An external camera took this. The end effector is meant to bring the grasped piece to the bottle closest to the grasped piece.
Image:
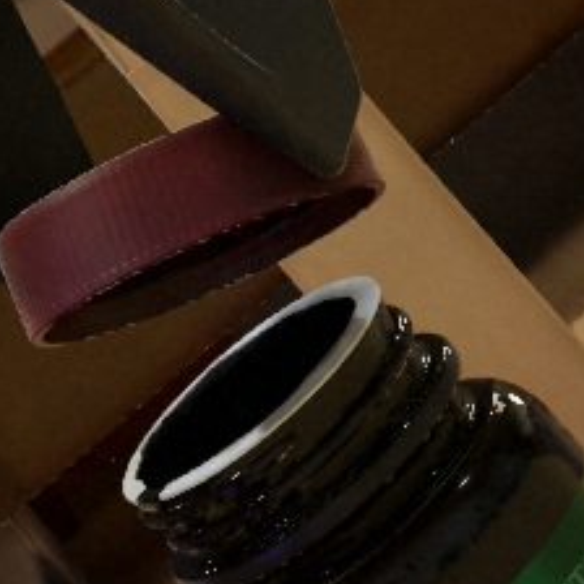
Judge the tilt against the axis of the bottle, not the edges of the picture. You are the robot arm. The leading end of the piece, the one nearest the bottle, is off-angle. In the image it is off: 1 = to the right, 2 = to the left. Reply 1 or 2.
2

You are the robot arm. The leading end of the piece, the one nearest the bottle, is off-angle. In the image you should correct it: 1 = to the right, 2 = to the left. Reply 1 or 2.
1

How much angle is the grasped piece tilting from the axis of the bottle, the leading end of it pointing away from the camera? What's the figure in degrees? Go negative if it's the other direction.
-22

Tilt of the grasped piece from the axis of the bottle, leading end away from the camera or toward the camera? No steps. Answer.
Toward

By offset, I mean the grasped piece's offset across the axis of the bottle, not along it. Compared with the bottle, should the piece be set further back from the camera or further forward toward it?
Further back

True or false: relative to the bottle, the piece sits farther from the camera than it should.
False

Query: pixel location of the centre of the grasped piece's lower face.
(209, 266)

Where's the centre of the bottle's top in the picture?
(247, 386)

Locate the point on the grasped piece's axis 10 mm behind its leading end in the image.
(171, 180)

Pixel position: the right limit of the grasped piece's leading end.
(386, 185)

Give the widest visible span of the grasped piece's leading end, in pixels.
386 px

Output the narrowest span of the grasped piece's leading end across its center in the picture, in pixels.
53 px

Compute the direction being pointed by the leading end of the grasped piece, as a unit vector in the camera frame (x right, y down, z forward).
[0.41, 0.91, -0.12]

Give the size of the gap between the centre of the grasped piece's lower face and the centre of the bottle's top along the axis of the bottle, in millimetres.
17.8 mm

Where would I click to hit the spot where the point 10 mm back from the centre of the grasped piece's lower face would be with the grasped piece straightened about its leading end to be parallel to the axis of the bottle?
(149, 196)

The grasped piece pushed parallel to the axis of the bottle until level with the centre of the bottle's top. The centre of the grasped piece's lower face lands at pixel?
(316, 390)

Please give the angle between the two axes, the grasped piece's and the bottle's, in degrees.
27°
